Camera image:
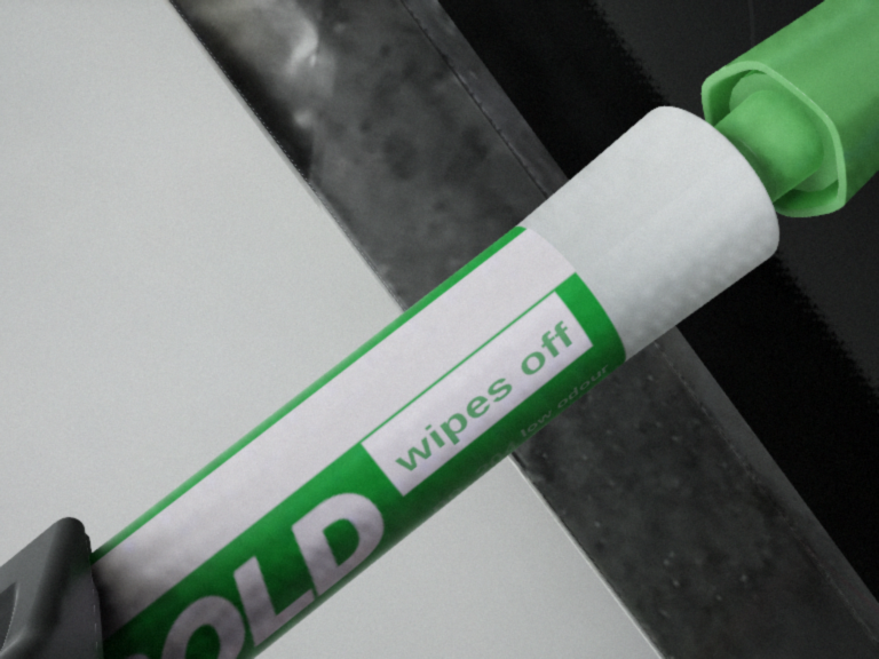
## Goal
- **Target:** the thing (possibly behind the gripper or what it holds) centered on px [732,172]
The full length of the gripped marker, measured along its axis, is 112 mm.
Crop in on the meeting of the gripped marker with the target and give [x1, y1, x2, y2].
[330, 0, 820, 490]
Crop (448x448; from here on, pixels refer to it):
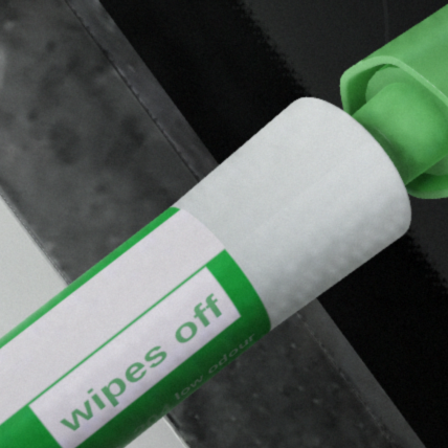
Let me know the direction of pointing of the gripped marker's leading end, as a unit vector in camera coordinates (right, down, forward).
[0.79, -0.61, 0.09]
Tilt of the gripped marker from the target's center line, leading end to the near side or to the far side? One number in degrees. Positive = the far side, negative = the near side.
-5
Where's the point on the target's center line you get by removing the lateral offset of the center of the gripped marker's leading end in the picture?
(353, 170)
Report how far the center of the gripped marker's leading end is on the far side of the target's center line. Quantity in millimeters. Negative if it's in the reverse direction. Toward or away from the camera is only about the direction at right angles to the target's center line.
0.6
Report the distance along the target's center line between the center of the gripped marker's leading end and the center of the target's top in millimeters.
2.4 mm
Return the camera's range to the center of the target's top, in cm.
9.6 cm
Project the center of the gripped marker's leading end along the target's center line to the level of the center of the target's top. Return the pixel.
(363, 155)
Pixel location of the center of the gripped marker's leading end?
(347, 168)
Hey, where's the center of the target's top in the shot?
(368, 158)
